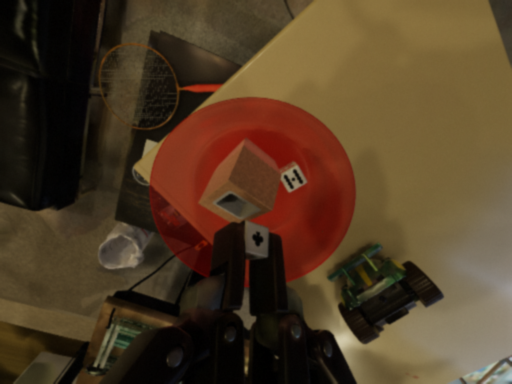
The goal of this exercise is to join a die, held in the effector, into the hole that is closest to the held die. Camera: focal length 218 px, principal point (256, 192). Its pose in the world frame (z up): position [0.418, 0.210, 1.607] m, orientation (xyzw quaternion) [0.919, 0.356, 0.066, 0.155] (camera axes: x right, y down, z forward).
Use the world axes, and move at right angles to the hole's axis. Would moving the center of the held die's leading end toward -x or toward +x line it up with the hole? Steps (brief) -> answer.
Move to the right ≈ -10.0 mm, along [0.91, 0.40, 0.10]
Move away from the viewer ≈ -2.3 mm, along [0.38, -0.71, -0.59]
x: -10.0 × 0.91 + -2.3 × 0.38 = -10.0 mm
So: -x
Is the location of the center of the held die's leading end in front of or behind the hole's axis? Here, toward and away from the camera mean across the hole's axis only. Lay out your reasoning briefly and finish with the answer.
Leading end at (248, 226), hole at (235, 206)
Gap along the axis ≈ 7.8 mm
Pushed straight in, it lands at (252, 214)
Its miss has a component of 2.0 px away from the viewer
Scale that way ≈ 0.91 px/mm
Offset = 2.0 / 0.91 = 2.2 mm
So: behind
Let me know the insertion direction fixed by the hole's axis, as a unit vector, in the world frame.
[-0.17, 0.57, -0.80]
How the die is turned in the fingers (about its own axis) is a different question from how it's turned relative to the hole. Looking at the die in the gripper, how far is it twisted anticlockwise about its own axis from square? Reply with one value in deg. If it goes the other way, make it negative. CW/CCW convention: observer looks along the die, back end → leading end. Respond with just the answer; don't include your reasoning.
-7
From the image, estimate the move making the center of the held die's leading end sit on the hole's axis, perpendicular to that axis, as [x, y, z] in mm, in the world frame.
[-9.9, -2.4, 0.4]
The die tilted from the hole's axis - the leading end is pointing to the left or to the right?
left
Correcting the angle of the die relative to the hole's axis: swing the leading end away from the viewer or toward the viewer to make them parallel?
away
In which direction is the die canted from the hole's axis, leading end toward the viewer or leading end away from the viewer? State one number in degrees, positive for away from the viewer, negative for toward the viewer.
-7
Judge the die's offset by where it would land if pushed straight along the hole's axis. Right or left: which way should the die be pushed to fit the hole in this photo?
It should be pushed to the left.
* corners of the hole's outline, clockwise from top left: (215, 203), (231, 192), (257, 209), (239, 218)
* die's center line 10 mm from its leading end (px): (246, 244)
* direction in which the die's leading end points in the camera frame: [0.07, -0.89, 0.45]
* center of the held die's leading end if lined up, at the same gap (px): (231, 218)
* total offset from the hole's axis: 10.2 mm
